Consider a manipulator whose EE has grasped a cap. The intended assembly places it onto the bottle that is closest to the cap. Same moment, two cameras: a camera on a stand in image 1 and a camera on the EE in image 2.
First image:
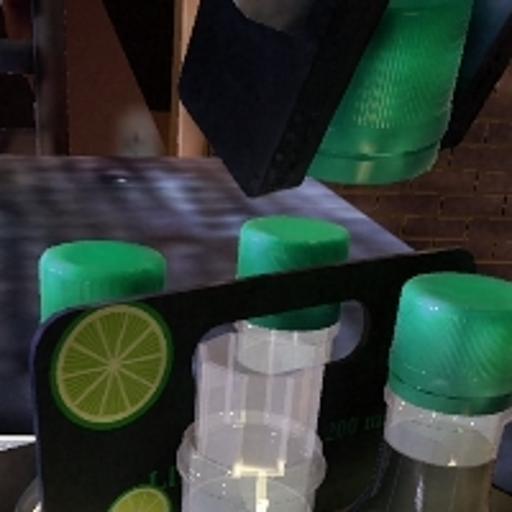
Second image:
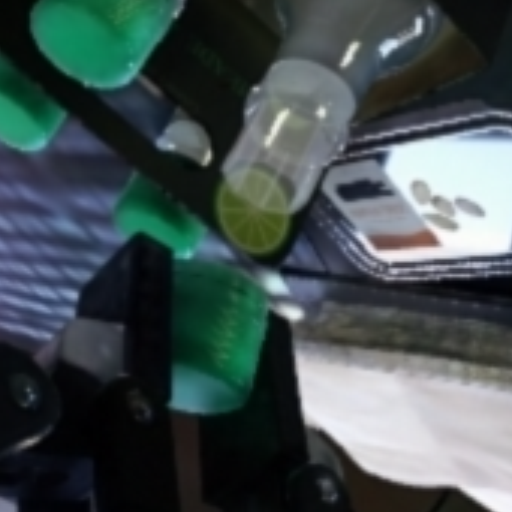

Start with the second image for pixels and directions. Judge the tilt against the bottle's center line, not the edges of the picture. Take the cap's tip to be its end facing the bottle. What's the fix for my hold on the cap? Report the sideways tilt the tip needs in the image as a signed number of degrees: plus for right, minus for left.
11°
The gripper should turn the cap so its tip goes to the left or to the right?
So the tip goes to the right.
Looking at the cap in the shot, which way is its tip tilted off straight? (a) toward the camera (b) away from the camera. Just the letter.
b
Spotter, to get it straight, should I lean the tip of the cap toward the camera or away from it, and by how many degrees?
Toward the camera, 7°
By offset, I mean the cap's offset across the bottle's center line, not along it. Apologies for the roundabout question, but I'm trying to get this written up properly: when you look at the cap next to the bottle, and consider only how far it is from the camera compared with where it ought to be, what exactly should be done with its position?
Move it farther from the camera
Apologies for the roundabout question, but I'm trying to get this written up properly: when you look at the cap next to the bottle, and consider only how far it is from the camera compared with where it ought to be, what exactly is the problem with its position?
It's too close to the camera
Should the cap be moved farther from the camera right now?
Yes
